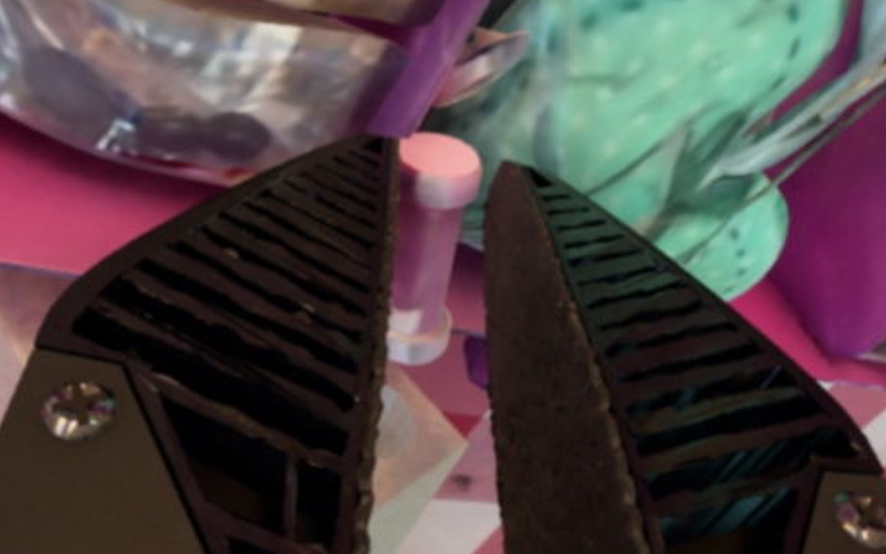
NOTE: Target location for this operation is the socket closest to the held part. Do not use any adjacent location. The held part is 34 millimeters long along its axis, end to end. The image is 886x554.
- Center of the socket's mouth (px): (371, 417)
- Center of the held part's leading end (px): (407, 338)
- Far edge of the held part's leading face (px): (420, 314)
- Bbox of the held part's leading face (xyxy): [367, 311, 446, 367]
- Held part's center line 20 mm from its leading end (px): (430, 235)
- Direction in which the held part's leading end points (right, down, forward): [-0.18, 0.85, 0.50]
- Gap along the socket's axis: 16.1 mm
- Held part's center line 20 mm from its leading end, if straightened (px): (458, 245)
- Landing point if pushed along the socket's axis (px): (372, 403)
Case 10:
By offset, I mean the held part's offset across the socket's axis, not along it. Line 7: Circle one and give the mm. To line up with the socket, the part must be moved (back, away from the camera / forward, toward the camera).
Forward, toward the camera, 2.6 mm
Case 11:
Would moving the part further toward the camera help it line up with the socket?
Yes
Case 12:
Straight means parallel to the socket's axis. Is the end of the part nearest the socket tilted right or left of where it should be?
right
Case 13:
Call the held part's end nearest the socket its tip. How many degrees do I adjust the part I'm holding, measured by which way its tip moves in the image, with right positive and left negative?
-12°
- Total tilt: 12 degrees
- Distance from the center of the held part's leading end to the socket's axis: 2.8 mm
